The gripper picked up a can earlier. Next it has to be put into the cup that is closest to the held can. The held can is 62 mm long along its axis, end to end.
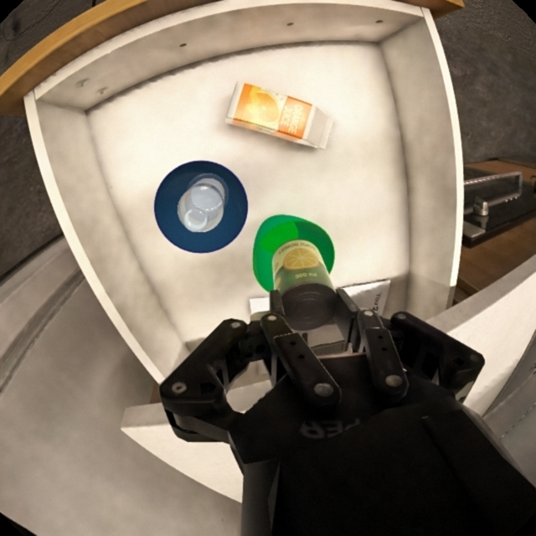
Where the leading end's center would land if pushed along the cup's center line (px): (293, 256)
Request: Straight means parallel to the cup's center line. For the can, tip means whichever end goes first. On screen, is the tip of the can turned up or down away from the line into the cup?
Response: up
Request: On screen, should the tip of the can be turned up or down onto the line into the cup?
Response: down
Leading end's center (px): (296, 260)
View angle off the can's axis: 32°
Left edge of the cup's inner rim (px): (254, 264)
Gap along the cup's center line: 9 mm
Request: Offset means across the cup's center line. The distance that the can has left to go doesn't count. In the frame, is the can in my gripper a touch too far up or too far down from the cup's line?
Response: up
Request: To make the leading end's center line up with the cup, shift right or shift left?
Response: Right
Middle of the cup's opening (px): (295, 261)
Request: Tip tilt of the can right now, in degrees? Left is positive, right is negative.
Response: -7°
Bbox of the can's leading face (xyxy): [272, 238, 320, 280]
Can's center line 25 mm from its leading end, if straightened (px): (304, 273)
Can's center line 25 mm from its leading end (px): (300, 277)
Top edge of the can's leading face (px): (298, 238)
